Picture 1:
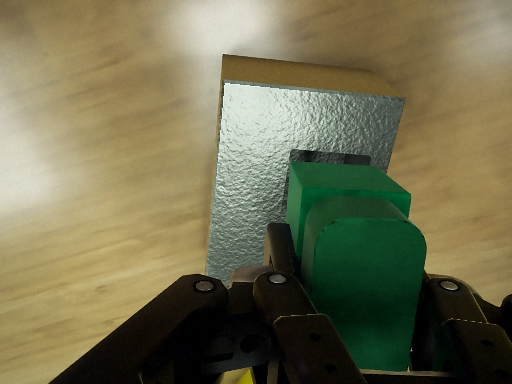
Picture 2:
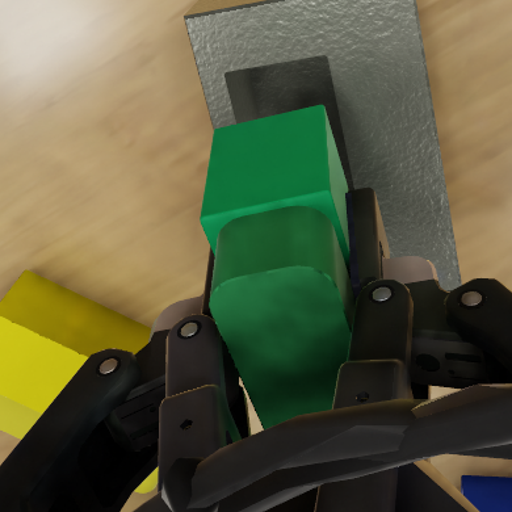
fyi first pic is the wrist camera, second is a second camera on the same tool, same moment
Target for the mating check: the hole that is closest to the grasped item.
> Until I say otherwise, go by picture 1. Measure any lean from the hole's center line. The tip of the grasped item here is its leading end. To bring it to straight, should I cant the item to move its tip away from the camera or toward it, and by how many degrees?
Tip toward the camera, 12°

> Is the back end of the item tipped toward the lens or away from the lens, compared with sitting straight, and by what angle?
Toward the lens, 12°

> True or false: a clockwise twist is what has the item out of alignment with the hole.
False

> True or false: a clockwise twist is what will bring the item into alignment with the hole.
True

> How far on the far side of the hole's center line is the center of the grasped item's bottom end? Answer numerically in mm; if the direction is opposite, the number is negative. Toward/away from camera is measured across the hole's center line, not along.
-5

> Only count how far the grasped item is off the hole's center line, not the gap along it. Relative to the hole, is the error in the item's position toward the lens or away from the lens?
Toward the lens

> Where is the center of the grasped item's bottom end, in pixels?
(325, 246)

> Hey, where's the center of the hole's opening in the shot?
(317, 223)

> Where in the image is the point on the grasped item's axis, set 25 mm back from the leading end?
(337, 274)

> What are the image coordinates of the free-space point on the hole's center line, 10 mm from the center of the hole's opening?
(321, 235)

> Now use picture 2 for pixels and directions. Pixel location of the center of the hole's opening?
(296, 158)

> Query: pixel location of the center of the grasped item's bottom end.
(297, 205)

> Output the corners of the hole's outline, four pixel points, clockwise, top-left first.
(223, 72), (327, 54), (364, 239), (268, 251)

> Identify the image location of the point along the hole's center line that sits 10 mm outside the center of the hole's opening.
(293, 172)

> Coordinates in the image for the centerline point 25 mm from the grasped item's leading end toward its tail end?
(298, 265)

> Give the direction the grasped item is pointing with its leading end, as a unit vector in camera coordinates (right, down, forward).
[0.01, -0.51, 0.86]

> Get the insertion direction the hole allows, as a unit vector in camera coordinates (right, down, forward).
[0.12, -0.35, 0.93]

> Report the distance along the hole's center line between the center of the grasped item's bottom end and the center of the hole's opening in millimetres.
24 mm

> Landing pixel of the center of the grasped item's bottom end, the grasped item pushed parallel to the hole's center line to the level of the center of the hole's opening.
(304, 168)

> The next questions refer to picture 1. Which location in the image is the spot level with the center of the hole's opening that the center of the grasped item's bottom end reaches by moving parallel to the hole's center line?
(314, 214)
